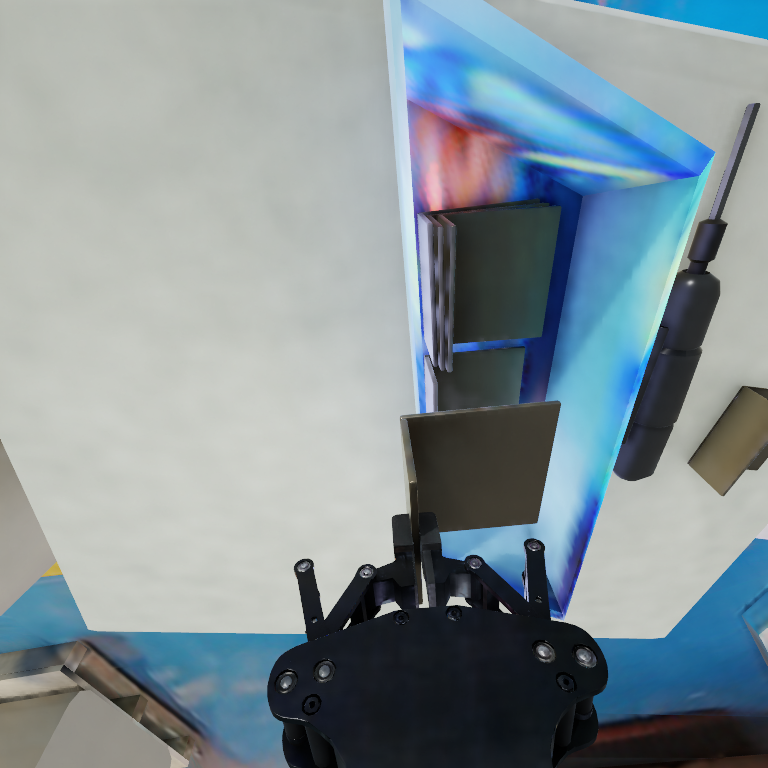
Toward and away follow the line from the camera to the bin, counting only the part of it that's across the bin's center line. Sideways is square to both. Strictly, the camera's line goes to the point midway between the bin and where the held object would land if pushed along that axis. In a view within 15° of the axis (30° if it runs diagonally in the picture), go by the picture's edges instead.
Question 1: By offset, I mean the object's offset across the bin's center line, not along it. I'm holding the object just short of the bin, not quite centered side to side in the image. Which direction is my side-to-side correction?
Rightward.
